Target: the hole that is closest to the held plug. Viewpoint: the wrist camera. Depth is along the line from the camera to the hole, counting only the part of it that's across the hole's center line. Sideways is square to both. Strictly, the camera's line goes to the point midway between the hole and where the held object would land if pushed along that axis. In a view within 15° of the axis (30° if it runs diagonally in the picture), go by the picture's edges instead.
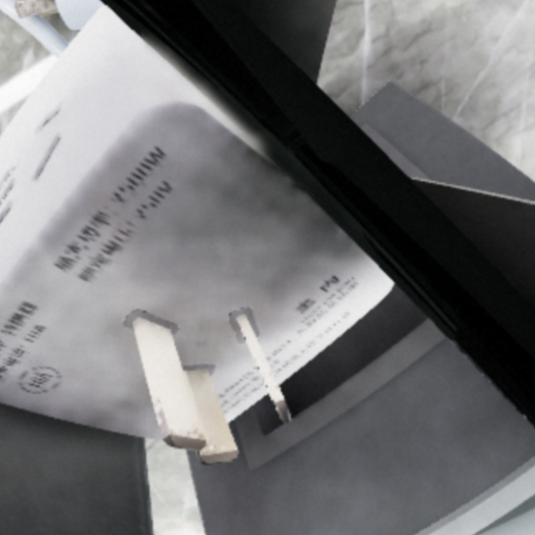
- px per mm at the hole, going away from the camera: 2.8
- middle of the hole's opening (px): [320, 275]
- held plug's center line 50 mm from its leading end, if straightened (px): [76, 155]

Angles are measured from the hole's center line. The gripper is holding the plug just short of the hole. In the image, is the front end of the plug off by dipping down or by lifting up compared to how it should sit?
up

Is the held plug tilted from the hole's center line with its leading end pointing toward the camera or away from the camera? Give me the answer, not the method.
away

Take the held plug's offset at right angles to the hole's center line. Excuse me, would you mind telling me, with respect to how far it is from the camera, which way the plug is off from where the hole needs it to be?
Too far from the camera
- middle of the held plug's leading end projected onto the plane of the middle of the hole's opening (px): [284, 307]
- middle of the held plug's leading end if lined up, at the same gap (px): [283, 244]
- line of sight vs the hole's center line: 44 degrees

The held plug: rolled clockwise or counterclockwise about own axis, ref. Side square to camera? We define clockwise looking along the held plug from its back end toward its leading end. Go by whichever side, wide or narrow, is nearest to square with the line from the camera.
clockwise
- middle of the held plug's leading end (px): [244, 279]

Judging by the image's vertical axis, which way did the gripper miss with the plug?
Down

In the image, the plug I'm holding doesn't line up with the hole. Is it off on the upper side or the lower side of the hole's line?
lower
